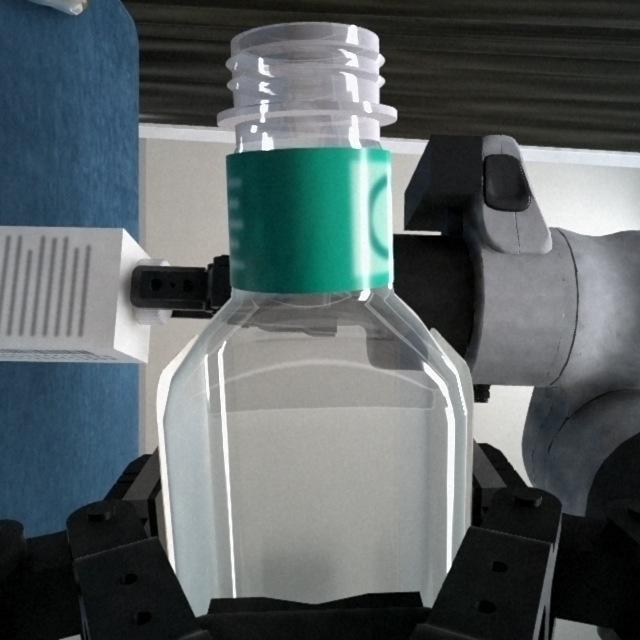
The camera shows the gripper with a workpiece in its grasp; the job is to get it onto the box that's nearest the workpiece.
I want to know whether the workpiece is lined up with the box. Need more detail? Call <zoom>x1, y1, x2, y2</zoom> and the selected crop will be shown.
<zoom>40, 120, 290, 370</zoom>
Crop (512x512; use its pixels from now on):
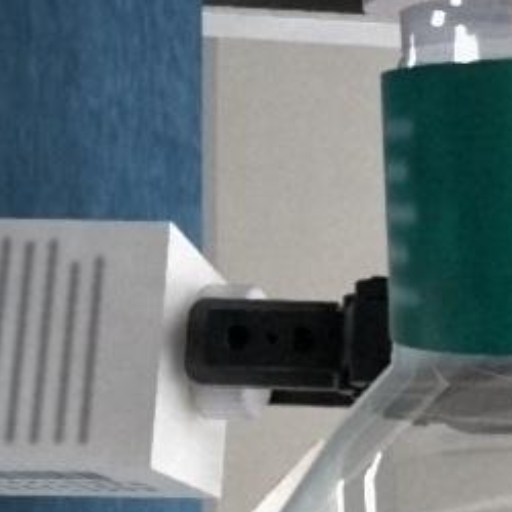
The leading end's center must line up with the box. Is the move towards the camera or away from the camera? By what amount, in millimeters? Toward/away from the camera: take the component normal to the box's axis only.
towards, 0.4 mm
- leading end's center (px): (207, 351)
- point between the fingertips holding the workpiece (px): (238, 355)
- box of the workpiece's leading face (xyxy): [185, 283, 227, 420]
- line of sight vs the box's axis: 73°
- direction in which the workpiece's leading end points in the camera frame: [-1.00, -0.02, 0.00]
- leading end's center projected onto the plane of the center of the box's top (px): (198, 351)
